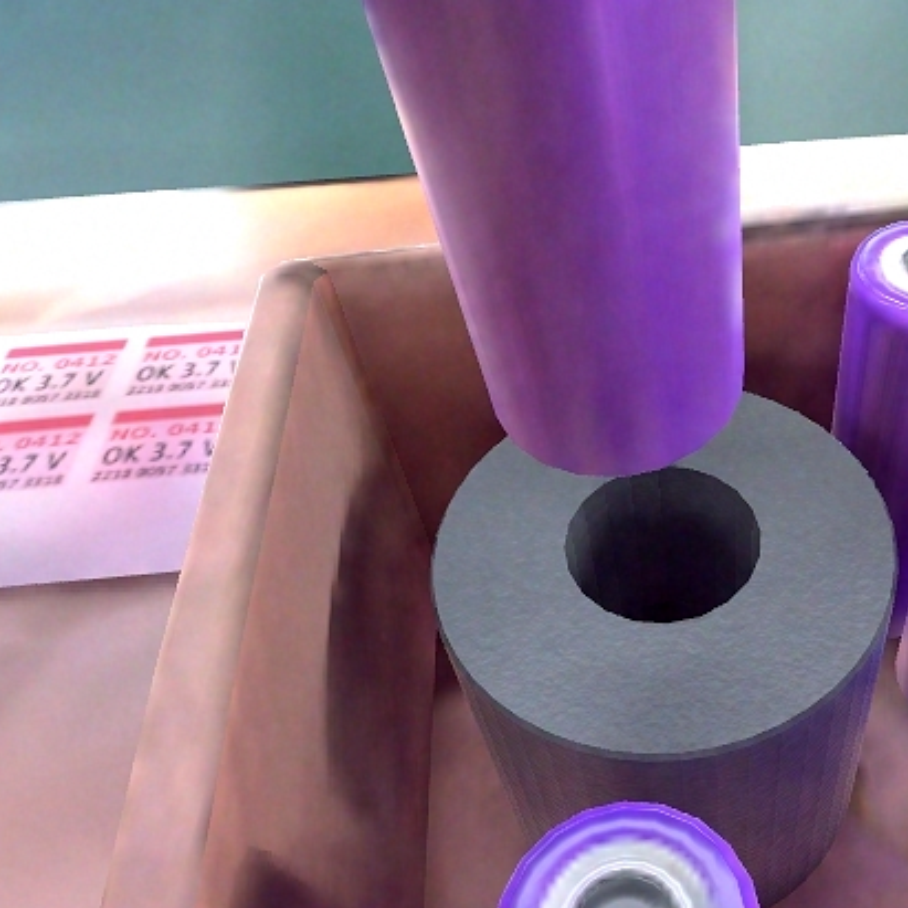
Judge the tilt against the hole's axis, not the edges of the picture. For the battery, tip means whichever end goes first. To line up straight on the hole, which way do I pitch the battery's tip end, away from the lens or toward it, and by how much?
Toward the lens, 3.6°
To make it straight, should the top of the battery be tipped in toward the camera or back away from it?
It should be tipped 3.6 degrees back away from the camera.
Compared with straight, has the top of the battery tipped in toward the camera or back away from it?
It has tipped 3.6 degrees in toward the camera.
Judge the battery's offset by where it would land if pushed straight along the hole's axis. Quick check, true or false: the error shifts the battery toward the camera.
True
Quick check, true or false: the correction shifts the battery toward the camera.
False
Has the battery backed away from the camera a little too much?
No
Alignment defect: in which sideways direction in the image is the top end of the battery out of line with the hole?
Left
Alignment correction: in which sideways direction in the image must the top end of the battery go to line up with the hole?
Right
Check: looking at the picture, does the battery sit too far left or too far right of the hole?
Too far left
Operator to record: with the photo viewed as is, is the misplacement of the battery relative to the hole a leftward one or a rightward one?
Leftward
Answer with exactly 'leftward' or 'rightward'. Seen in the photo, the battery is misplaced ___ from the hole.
leftward
